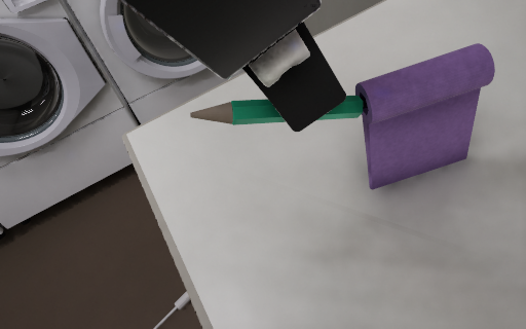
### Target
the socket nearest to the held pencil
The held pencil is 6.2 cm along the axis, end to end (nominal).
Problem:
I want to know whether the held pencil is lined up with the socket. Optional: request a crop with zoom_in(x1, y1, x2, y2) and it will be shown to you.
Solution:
zoom_in(310, 30, 420, 140)
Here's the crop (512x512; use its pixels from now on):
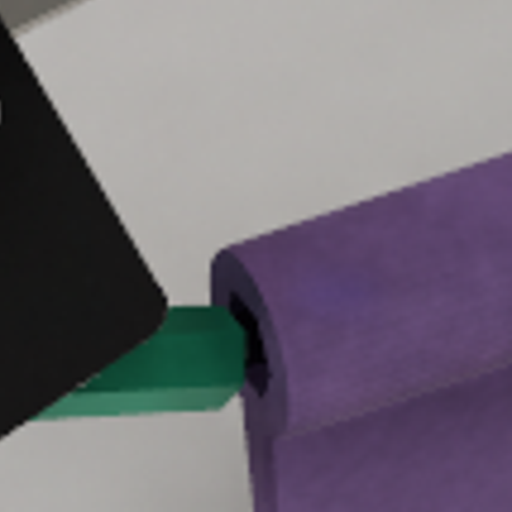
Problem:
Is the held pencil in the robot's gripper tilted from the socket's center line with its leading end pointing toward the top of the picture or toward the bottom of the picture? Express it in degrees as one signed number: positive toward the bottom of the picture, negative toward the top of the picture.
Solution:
14.3
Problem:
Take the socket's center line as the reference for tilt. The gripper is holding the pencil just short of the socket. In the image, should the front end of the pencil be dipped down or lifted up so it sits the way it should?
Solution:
up
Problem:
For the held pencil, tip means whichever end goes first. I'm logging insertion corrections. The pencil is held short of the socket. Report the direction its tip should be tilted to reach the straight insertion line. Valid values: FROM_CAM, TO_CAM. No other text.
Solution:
TO_CAM
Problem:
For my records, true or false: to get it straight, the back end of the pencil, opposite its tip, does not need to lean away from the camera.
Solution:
False
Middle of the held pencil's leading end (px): [226, 356]
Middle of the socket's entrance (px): [247, 345]
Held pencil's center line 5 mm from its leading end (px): [168, 359]
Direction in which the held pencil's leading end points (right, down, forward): [0.98, -0.08, 0.21]
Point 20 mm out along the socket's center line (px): [10, 424]
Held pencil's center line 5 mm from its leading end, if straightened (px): [167, 376]
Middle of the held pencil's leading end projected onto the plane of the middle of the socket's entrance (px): [248, 349]
